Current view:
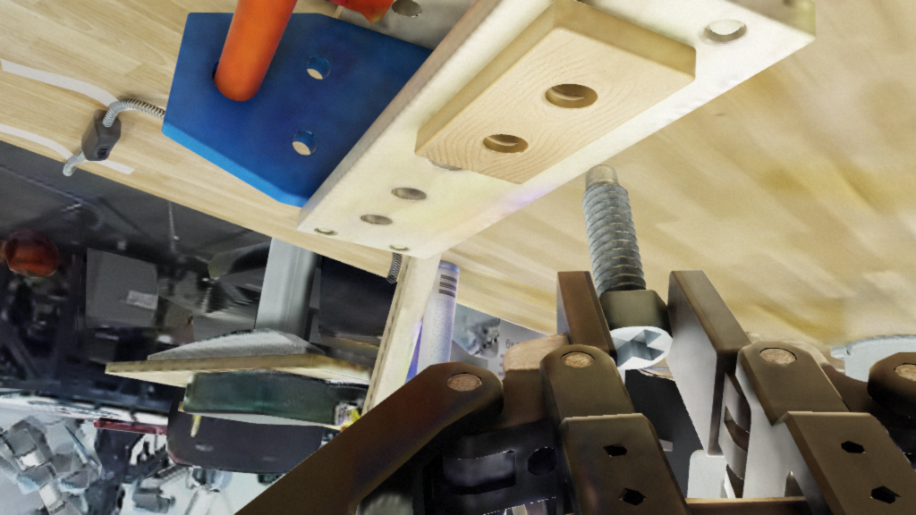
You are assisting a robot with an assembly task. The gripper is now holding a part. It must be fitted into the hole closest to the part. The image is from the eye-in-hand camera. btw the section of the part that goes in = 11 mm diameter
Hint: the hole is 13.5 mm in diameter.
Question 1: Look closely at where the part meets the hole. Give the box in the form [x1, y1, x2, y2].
[450, 0, 780, 330]
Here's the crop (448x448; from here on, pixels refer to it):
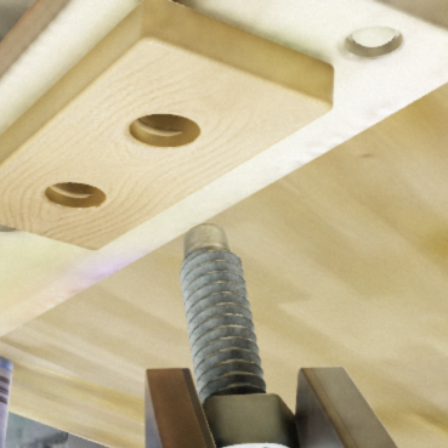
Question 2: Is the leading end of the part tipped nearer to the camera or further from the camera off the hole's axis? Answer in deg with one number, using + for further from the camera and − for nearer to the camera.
+20
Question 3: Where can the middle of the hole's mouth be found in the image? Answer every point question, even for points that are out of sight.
(164, 132)
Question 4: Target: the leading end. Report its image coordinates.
(204, 237)
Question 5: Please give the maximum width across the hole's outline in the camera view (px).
71 px
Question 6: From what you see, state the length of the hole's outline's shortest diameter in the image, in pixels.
34 px
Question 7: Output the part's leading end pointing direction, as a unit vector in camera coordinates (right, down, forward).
[-0.02, -0.80, 0.61]
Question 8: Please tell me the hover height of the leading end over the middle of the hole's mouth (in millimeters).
20.8 mm
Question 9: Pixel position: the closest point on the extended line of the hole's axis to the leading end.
(157, 232)
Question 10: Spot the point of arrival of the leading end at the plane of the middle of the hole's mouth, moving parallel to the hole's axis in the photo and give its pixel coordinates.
(210, 136)
